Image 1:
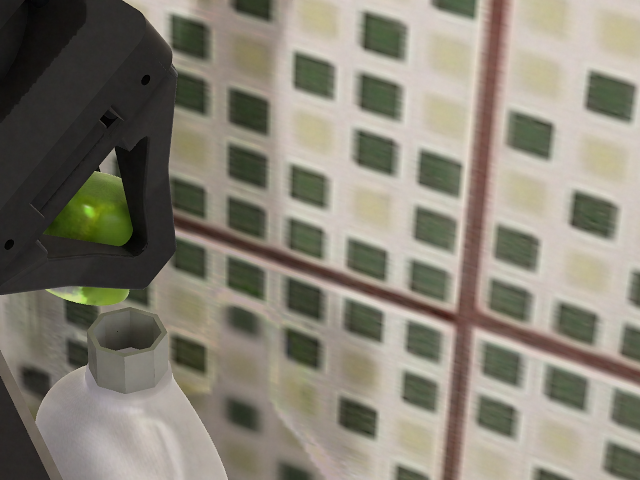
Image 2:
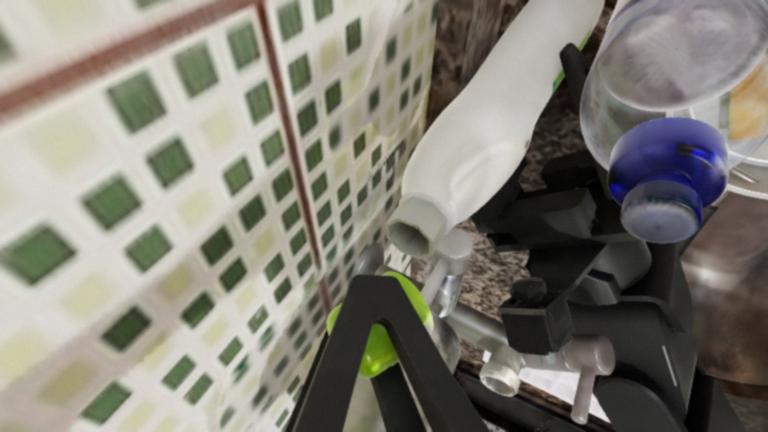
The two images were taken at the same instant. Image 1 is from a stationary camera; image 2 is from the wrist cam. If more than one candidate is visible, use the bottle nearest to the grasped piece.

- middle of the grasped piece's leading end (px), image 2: (407, 303)
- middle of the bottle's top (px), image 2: (408, 239)
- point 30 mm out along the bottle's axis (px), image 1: (124, 240)

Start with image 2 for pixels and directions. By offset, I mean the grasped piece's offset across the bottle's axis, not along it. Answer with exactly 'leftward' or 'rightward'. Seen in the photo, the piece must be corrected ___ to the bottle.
leftward

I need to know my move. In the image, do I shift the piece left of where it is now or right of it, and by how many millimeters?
Left of it, 11.8 mm
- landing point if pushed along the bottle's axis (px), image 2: (430, 262)
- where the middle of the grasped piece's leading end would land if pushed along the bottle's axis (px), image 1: (80, 342)
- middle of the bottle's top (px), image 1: (127, 331)

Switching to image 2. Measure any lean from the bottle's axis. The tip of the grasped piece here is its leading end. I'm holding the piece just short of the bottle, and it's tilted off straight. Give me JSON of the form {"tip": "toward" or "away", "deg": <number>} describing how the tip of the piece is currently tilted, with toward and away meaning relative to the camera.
{"tip": "away", "deg": 2}

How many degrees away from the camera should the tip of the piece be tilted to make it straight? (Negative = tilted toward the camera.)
-2°

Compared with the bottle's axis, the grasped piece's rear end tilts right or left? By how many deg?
left, 22 degrees

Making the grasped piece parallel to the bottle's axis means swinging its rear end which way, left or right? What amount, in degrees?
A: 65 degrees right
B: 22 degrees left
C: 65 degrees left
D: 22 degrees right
D
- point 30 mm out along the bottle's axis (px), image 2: (367, 302)
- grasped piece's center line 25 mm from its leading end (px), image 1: (104, 195)

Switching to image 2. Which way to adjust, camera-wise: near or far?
Near.

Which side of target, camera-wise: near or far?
Far.
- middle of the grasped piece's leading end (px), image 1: (78, 282)

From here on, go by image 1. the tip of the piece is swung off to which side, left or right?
left

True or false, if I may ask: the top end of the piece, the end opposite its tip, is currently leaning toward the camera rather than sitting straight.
False

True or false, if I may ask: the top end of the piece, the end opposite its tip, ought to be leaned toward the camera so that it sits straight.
True
